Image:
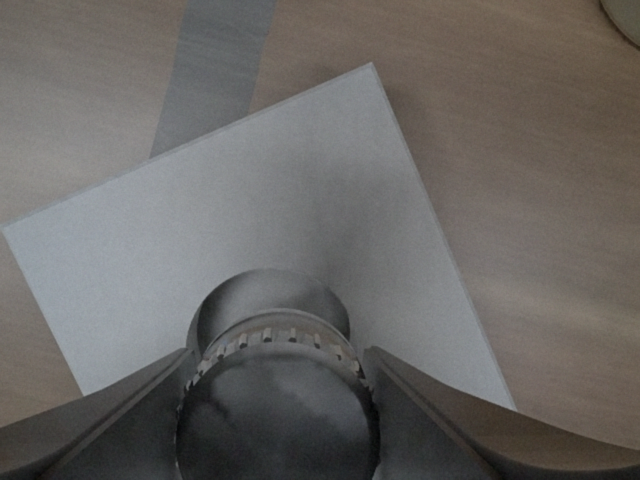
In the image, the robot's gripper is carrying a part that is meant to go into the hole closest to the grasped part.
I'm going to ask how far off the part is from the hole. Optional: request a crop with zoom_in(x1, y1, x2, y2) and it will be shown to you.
zoom_in(30, 90, 420, 480)
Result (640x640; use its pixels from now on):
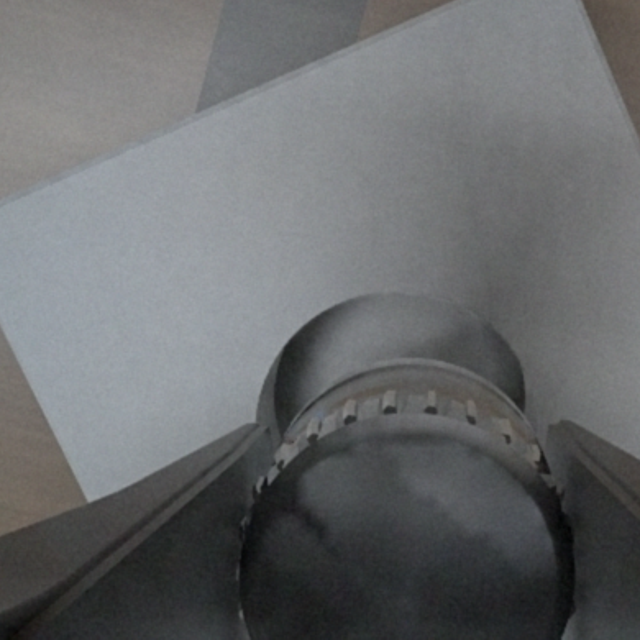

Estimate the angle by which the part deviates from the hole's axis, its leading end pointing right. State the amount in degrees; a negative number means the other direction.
0

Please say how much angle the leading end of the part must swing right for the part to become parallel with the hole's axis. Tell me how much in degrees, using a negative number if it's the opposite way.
0

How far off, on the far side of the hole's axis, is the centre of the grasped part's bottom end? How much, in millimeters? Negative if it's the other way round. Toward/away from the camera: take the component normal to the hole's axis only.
3.6

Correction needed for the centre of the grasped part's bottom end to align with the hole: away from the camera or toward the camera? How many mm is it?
3.6 mm toward
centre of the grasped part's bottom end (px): x=410, y=490
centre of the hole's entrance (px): x=397, y=430
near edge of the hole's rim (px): x=406, y=291
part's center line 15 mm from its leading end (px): x=409, y=533
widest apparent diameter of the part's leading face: 272 px
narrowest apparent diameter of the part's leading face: 264 px
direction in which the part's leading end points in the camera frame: [-0.05, -0.08, 1.00]
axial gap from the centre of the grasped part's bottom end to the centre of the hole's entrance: 14.0 mm
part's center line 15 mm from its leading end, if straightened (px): x=408, y=536
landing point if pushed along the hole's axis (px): x=412, y=457
